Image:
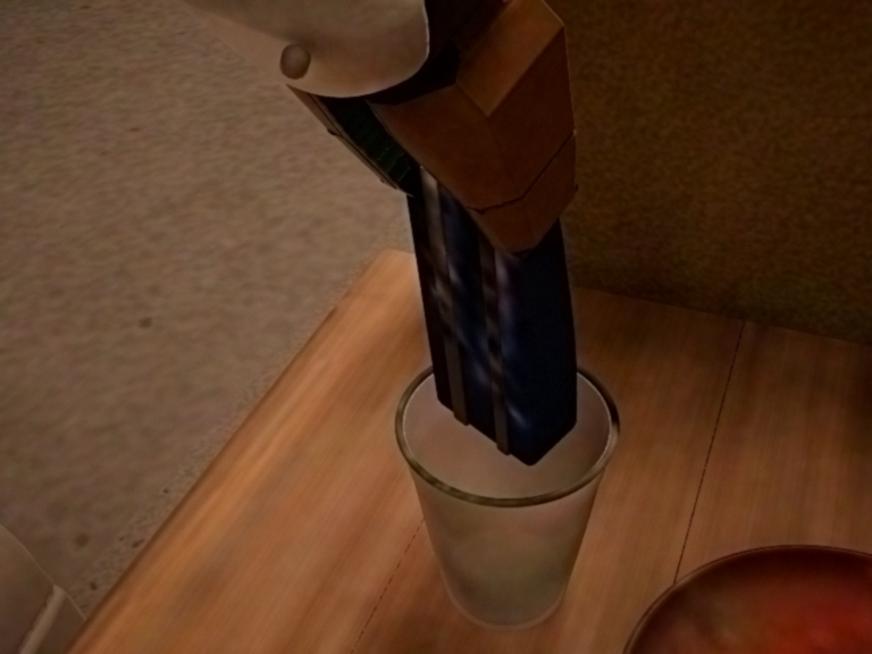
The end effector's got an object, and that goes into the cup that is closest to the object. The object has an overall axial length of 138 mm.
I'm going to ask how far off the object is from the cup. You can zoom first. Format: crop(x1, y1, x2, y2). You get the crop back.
crop(190, 114, 730, 654)
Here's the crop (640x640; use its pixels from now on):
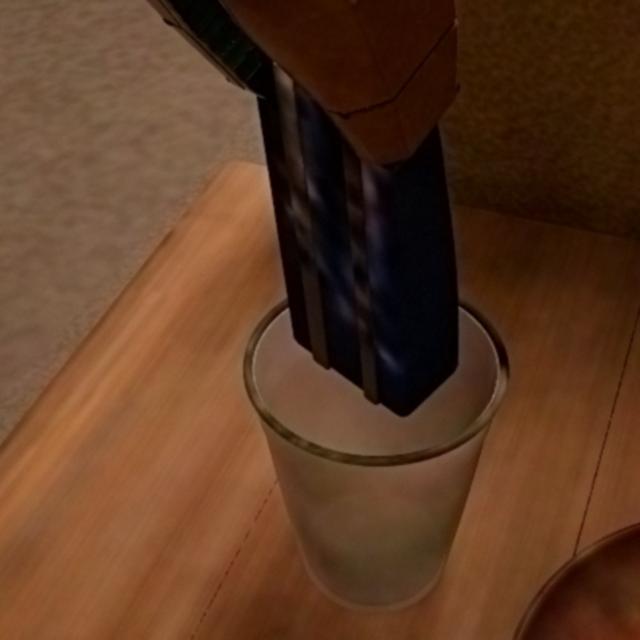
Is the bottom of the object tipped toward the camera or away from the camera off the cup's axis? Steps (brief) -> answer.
If it were straight, the object would be seen about 45° from end-on
It's seen about 38° from end-on
Its top leans 45 - 38 = 7° toward the camera, so its bottom points away from the camera
Answer: away
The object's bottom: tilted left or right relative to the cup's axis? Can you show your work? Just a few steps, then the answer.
Bottom at (373, 356)
50 mm back along its center line: (367, 265)
If it were straight, that would be at (374, 252)
The difference has a component of 6.7 px left
At about 2.95 px/mm, that's 6.7 / 2.95 = 2.3 mm
Its top leans asin(2.3 / 50) = 3° that way, so its bottom points right
Answer: right
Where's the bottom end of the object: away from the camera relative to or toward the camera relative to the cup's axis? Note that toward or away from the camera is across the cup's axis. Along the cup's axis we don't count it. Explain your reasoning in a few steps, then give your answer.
Bottom at (373, 356), cup at (375, 358)
Gap along the axis ≈ 21.9 mm
Pushed straight in, it lands at (373, 397)
Its miss has a component of 38.6 px toward the camera
Scale that way ≈ 1.86 px/mm
Offset = 38.6 / 1.86 = 20.8 mm
Answer: toward
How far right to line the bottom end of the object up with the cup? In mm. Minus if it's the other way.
0.5
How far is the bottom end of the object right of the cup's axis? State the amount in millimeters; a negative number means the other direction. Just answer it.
-0.5
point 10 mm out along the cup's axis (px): (375, 340)
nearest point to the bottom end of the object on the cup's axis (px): (375, 318)
